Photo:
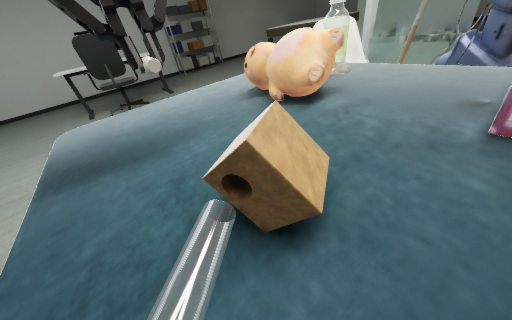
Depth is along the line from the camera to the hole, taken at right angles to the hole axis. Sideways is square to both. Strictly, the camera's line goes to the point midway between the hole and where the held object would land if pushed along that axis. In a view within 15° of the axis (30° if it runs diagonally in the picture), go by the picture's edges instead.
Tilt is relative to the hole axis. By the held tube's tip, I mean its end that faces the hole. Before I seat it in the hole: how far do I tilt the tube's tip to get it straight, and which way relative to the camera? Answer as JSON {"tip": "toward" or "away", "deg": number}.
{"tip": "toward", "deg": 9}
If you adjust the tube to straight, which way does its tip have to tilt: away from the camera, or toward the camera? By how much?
Toward the camera, 9 degrees
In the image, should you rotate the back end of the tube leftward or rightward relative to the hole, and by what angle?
Leftward, 8°
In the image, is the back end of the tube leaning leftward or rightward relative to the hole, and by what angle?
Rightward, 8°
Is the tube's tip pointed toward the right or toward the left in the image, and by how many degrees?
Toward the left, 8°
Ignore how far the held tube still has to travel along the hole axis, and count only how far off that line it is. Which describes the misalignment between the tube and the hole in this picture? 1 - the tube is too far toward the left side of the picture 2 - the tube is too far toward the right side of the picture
1
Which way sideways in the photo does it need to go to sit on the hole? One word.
right
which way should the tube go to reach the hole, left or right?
right
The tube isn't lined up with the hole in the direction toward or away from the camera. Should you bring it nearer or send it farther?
Farther
